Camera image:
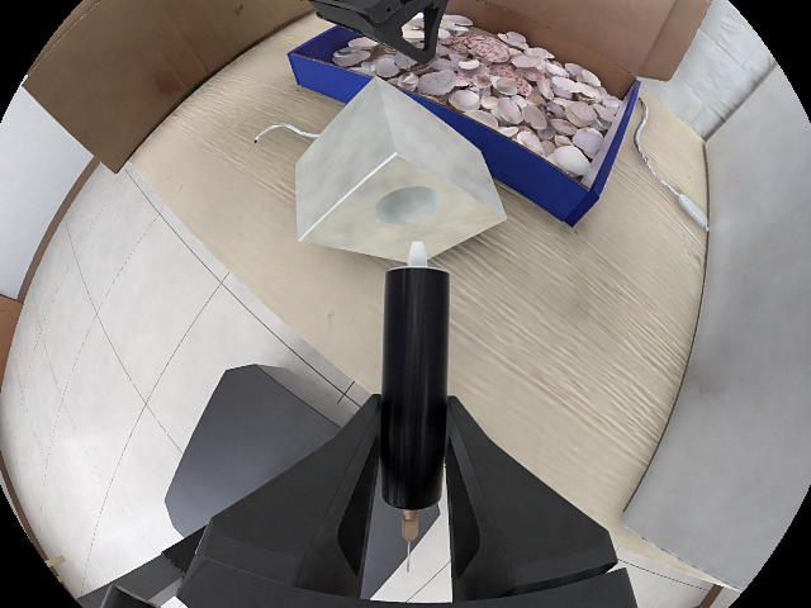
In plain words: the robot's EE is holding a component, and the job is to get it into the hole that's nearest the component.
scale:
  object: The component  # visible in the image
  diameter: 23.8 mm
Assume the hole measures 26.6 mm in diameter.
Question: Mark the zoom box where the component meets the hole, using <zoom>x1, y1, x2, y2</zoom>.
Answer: <zoom>200, 60, 630, 490</zoom>
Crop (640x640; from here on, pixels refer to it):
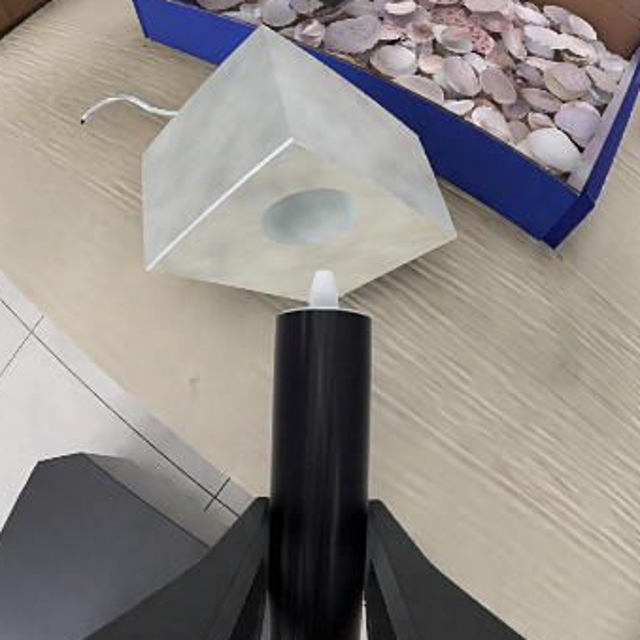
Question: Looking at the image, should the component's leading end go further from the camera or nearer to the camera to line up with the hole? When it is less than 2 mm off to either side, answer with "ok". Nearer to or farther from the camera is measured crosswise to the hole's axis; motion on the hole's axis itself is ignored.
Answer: ok
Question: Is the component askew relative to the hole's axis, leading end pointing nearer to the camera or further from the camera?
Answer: Nearer
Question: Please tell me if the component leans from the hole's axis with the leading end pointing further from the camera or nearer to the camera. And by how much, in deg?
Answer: Nearer, 7 degrees
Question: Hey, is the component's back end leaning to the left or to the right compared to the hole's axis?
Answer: Left
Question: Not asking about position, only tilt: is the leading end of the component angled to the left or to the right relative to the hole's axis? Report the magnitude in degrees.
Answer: Right, 13 degrees
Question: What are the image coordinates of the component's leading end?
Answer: (324, 273)
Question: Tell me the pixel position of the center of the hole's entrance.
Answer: (310, 219)
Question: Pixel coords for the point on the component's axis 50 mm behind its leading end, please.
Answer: (319, 477)
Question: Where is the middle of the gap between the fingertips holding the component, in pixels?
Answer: (318, 517)
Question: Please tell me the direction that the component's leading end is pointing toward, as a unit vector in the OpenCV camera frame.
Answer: [0.02, -1.00, 0.10]
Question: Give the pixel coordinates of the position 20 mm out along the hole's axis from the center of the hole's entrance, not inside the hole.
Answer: (325, 286)
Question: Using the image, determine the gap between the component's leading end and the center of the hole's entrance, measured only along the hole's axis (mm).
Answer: 16.1 mm
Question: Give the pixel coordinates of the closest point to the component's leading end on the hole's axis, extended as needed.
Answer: (322, 272)
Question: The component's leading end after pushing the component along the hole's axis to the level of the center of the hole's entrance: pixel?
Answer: (311, 219)
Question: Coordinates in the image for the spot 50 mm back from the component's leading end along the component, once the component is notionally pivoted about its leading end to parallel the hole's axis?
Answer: (368, 475)
